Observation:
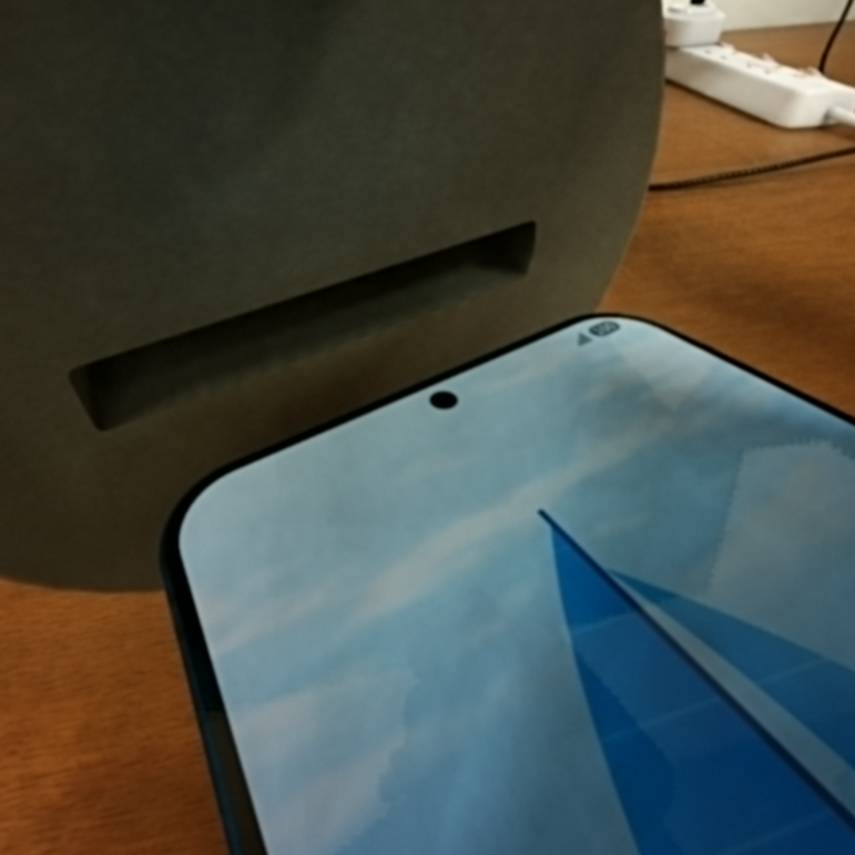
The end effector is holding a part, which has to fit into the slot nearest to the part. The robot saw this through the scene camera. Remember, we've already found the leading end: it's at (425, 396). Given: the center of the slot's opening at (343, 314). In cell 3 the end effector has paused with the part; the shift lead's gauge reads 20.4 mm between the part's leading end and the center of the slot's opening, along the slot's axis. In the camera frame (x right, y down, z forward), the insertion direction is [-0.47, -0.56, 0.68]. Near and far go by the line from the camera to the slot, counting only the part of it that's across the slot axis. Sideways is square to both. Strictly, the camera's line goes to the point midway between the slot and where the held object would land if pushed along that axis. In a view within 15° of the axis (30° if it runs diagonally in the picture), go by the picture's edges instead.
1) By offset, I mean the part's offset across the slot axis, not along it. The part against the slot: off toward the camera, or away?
away

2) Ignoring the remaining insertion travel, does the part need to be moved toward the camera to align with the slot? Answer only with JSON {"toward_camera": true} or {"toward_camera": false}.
{"toward_camera": true}

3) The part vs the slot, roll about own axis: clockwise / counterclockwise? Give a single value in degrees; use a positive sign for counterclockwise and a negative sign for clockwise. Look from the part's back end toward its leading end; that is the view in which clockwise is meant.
-1

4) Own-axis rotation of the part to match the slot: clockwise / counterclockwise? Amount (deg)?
Counterclockwise, 1°

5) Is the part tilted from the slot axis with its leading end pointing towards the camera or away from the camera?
Away
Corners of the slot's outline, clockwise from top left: (63, 371), (540, 217), (528, 276), (98, 434)
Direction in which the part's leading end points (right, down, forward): [-0.46, -0.46, 0.76]
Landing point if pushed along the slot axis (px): (360, 321)
